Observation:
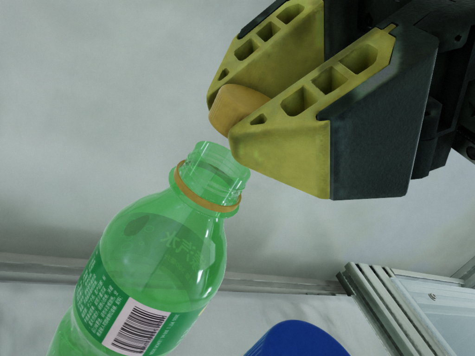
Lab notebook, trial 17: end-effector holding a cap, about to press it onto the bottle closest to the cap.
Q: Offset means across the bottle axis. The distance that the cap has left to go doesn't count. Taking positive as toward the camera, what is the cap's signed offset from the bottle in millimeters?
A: -8 mm

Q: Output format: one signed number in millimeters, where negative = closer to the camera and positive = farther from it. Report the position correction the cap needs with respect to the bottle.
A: -8

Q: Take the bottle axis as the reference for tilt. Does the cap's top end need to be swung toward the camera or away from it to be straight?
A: The top end needs to be swung away from the camera.

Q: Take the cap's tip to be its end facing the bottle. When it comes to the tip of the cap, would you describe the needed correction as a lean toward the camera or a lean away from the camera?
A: Toward

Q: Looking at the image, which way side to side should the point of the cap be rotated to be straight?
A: Left

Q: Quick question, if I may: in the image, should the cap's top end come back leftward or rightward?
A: It should come back 5° rightward.

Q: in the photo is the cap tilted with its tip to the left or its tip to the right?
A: right
